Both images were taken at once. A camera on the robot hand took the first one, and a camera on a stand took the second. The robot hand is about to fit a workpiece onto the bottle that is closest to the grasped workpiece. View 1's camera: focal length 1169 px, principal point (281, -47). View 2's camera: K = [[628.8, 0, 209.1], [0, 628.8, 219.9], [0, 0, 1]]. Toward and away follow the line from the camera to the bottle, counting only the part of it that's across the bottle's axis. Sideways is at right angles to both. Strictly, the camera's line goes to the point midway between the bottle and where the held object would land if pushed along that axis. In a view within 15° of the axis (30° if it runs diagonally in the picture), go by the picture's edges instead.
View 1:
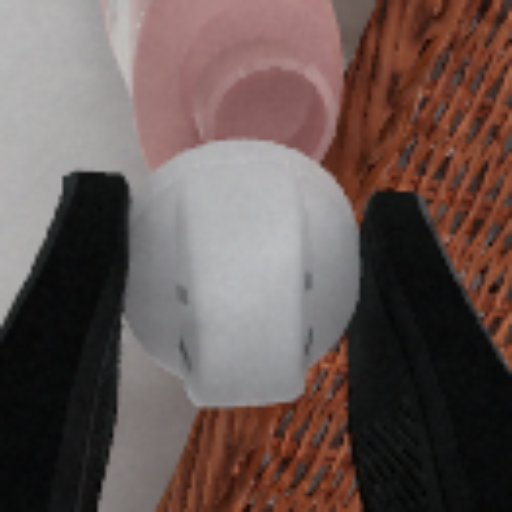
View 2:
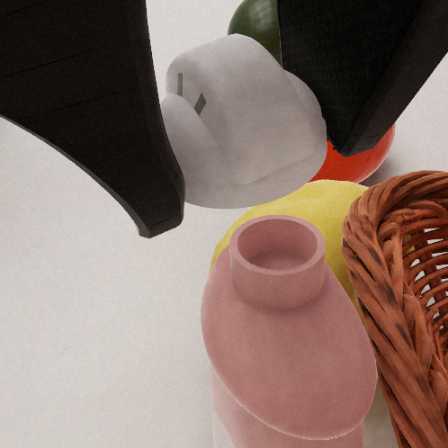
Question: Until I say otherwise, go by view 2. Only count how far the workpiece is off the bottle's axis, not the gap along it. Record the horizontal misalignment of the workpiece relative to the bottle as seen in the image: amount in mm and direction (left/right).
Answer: 6 mm left
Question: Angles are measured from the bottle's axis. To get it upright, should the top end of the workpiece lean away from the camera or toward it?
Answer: away
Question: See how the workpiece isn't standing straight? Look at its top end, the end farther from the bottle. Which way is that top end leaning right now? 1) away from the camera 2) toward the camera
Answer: 2
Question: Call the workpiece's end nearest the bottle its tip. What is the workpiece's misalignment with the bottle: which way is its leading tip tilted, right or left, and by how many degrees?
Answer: Right, 5 degrees
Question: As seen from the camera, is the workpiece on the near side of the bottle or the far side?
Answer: near
